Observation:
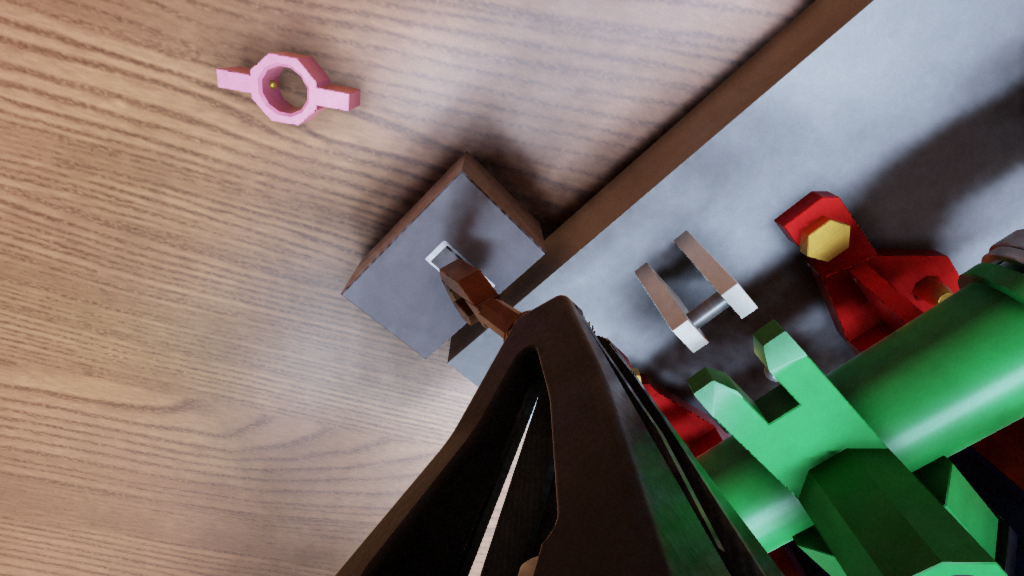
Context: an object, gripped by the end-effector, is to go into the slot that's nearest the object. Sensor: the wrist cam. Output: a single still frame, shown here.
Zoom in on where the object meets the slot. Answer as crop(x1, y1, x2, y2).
crop(300, 190, 530, 420)
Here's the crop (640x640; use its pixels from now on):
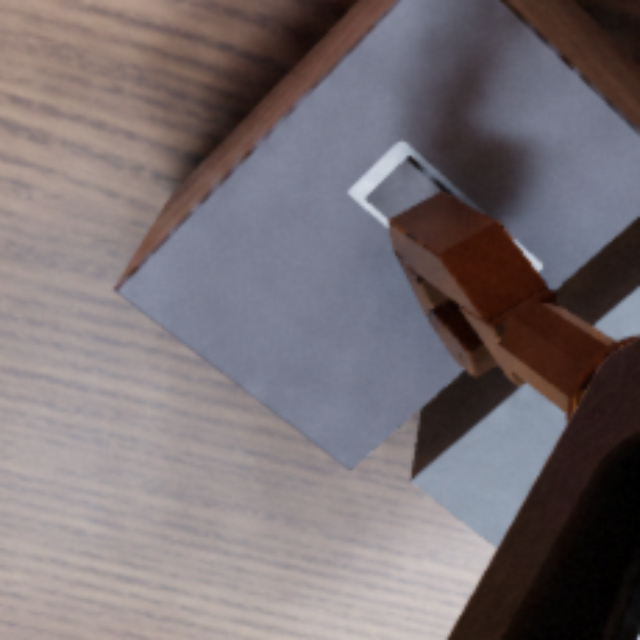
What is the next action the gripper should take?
Tilt the object's back end 21° to the left and 17° further from the camera, pivoting on its leading end. Twist it 24° anticlockwise, as seen from its back end. Shift the object 0.6 mm to the right and 0.7 mm nearer to the camera. Then push it straight in.
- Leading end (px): [436, 269]
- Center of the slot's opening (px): [447, 230]
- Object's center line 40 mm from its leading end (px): [563, 357]
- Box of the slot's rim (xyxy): [363, 154, 529, 301]
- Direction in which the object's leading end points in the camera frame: [-0.42, -0.23, 0.88]
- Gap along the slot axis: 10.5 mm
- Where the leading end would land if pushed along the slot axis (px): [442, 233]
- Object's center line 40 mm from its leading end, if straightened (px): [407, 447]
